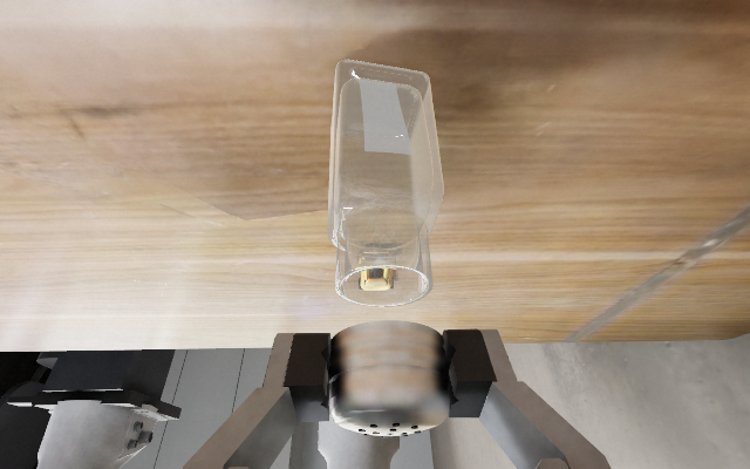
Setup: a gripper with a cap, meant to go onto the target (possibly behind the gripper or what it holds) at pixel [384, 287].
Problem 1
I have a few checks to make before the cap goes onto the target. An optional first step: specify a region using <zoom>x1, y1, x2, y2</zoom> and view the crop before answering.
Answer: <zoom>240, 180, 510, 450</zoom>
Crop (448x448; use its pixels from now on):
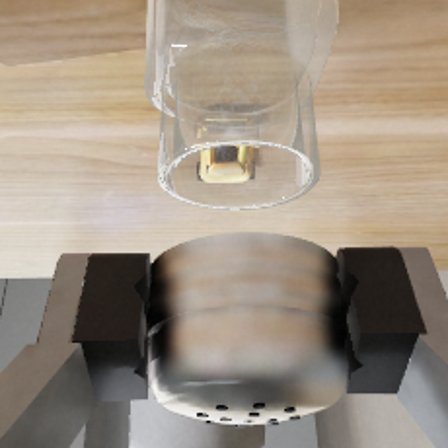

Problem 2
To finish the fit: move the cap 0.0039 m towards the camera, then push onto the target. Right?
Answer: No. Tilt the cap's back end 5° away from the camera, pivoting on its leading end. Then make that move, and guide it straight on.

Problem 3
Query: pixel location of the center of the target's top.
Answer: (239, 178)

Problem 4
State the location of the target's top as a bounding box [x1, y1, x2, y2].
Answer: [158, 136, 320, 211]

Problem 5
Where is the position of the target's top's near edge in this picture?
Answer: (237, 136)

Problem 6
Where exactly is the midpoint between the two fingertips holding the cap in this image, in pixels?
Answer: (242, 265)

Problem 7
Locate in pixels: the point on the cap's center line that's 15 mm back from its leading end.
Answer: (247, 367)

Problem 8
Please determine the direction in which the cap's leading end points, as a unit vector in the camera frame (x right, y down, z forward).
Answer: [-0.01, -0.77, 0.64]

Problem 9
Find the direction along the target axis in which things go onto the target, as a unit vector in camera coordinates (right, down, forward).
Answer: [-0.02, -0.82, 0.57]

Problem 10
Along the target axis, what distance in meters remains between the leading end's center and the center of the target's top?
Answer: 0.0166 m

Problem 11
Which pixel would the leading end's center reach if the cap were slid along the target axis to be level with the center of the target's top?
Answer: (240, 187)
